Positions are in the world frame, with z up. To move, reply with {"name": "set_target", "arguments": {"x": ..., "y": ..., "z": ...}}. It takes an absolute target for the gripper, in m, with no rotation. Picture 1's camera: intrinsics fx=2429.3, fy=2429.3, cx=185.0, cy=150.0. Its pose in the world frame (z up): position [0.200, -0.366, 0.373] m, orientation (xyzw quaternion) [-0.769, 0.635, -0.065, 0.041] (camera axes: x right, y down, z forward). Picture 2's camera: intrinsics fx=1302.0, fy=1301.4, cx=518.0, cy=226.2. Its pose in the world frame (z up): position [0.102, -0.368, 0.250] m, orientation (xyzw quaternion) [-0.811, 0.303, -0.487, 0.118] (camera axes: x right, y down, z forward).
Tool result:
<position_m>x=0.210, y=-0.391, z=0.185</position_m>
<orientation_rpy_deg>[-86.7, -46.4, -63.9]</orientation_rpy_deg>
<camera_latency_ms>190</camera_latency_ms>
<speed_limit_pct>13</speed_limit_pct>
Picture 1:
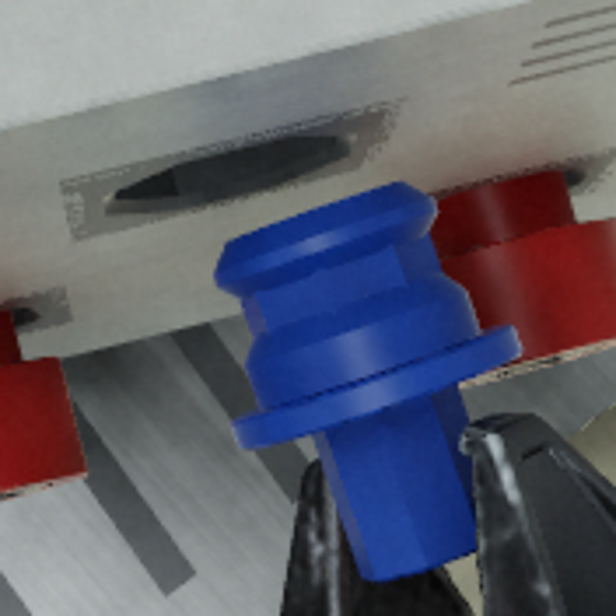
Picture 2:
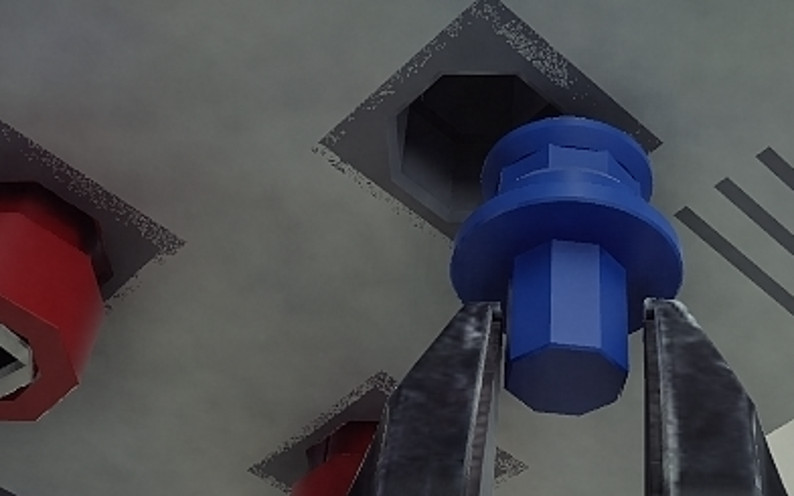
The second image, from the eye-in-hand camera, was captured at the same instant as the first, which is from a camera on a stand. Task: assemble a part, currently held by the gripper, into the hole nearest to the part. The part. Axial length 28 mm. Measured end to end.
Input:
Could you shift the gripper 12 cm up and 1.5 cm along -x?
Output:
{"name": "set_target", "arguments": {"x": 0.195, "y": -0.391, "z": 0.305}}
